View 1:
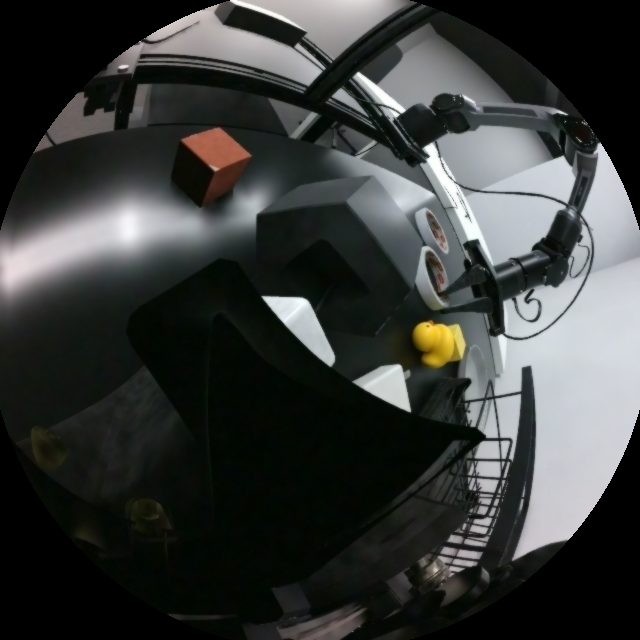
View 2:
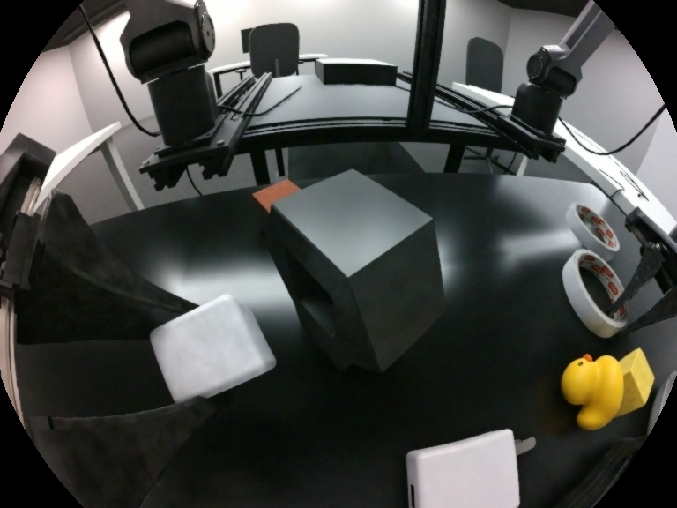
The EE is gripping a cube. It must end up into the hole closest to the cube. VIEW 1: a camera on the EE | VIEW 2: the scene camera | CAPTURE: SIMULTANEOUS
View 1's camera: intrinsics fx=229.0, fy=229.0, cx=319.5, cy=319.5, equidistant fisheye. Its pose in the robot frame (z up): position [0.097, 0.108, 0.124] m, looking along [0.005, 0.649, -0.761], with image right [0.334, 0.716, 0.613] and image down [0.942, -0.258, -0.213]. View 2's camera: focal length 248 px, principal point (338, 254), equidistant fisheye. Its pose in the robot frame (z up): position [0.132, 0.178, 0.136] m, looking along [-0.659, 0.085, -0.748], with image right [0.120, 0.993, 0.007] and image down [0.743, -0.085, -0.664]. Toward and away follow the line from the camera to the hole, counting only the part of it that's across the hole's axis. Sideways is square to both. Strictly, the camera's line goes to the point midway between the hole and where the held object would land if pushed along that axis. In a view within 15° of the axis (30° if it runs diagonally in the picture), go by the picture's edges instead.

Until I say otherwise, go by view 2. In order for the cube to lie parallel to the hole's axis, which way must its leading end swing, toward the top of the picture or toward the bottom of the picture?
up

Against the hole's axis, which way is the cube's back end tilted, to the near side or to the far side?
far side

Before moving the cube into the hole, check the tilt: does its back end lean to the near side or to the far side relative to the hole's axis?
far side

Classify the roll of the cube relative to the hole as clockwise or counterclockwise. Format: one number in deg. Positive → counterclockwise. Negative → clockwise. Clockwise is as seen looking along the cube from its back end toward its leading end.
-20
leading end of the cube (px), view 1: (291, 324)
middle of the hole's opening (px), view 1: (320, 281)
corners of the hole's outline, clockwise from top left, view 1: (276, 272), (323, 235), (372, 293), (318, 314)
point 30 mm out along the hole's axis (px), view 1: (283, 335)
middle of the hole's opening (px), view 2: (310, 297)
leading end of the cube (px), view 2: (257, 333)
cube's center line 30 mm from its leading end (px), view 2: (190, 364)
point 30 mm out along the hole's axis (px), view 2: (243, 340)
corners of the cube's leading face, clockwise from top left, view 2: (230, 290), (251, 308), (279, 364), (267, 369)
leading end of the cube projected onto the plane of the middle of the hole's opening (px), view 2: (311, 298)
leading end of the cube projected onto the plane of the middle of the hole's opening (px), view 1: (320, 282)
